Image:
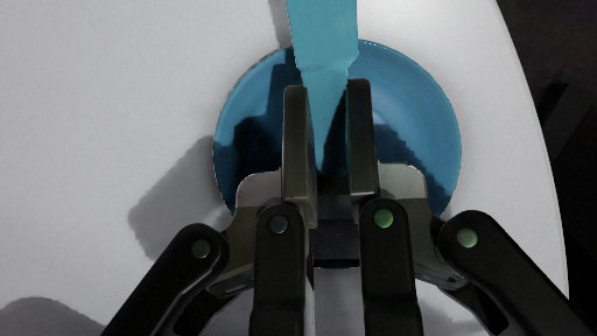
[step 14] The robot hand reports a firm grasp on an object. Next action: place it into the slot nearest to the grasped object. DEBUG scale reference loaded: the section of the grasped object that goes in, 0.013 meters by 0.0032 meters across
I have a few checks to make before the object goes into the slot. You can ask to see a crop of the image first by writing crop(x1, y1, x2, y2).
crop(270, 60, 450, 240)
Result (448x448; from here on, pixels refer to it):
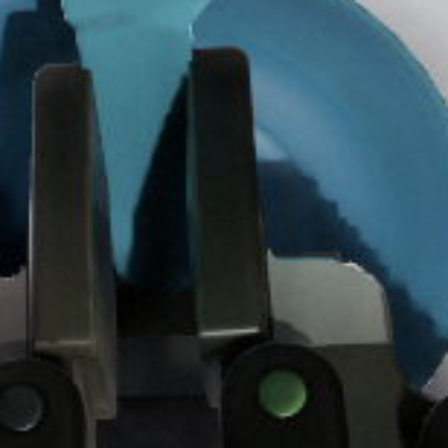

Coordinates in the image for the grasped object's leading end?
(164, 285)

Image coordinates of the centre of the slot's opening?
(164, 310)

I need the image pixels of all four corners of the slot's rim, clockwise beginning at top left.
(101, 288), (229, 283), (230, 333), (98, 338)

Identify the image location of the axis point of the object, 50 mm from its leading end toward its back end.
(134, 45)

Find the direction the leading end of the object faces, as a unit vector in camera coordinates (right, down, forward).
[0.13, 0.55, 0.82]

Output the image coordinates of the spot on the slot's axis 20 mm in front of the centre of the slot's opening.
(152, 223)

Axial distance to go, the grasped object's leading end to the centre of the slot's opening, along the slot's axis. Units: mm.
1.9 mm

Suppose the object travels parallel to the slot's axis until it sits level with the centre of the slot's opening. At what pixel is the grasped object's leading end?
(165, 292)

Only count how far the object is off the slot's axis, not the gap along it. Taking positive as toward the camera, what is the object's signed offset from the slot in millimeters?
-3.2 mm

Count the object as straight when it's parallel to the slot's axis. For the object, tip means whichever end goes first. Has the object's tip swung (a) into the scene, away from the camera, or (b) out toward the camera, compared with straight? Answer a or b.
a
